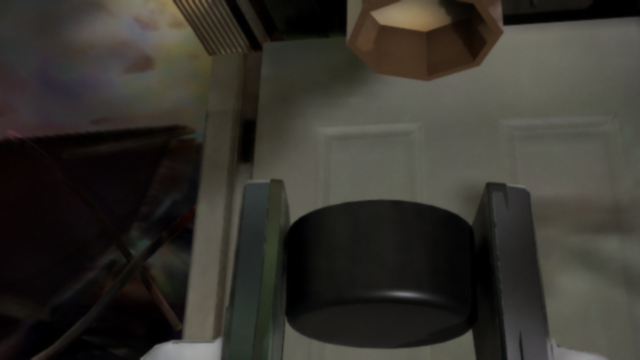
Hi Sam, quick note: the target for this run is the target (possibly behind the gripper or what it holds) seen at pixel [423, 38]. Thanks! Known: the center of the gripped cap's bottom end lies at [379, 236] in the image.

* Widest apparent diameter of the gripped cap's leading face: 186 px
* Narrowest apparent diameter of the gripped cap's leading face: 70 px
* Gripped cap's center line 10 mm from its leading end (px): [380, 294]
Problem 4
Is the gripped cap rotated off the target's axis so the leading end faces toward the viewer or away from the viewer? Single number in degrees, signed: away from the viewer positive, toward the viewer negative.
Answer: 1
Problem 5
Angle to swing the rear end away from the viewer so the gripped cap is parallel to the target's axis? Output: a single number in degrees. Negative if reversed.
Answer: 1
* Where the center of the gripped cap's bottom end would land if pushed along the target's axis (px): [379, 91]
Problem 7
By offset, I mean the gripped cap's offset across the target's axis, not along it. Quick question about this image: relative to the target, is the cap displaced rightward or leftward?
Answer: It's displaced leftward.
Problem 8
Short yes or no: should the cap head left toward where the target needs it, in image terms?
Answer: No
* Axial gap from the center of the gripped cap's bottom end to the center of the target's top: 28.6 mm
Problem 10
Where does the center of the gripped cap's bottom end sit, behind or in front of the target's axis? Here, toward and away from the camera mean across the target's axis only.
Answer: Behind
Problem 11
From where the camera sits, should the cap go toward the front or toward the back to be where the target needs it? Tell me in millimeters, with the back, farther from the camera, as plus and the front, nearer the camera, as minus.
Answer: -15.6 mm
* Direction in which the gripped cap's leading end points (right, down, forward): [0.03, -0.90, 0.44]
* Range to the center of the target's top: 12.8 cm
